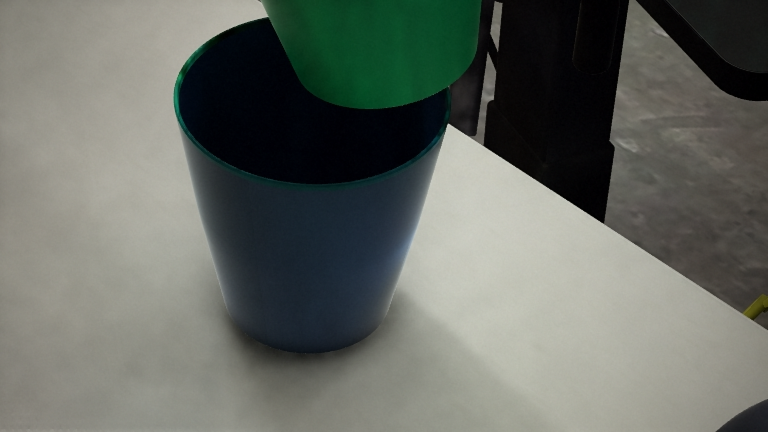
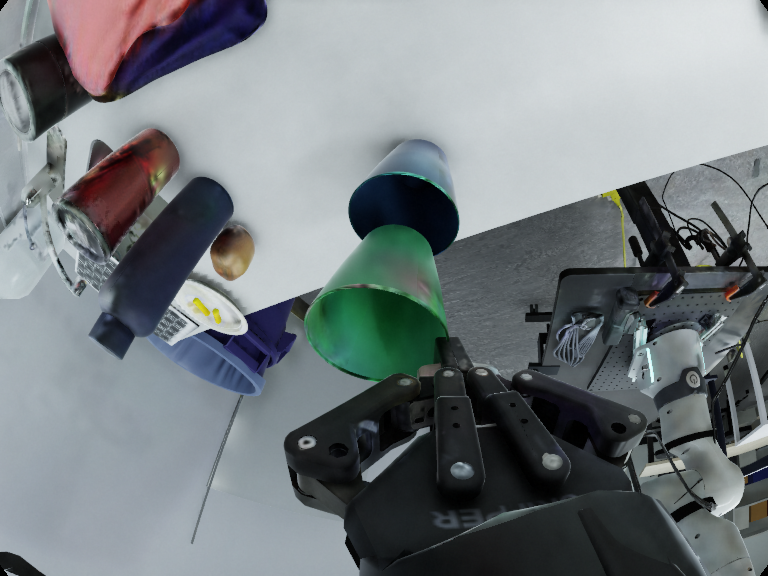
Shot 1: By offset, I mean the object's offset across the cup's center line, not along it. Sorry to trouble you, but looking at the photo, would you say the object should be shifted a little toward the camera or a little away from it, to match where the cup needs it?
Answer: toward

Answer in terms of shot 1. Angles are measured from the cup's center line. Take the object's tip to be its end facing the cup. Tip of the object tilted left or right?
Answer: Right

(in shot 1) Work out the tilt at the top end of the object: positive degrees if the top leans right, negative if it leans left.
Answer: -11°

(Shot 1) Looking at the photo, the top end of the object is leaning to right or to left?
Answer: left

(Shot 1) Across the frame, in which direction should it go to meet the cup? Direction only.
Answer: left

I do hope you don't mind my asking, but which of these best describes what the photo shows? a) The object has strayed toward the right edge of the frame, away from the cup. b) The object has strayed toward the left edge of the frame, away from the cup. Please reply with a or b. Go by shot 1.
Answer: a

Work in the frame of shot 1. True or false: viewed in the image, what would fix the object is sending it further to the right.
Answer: False
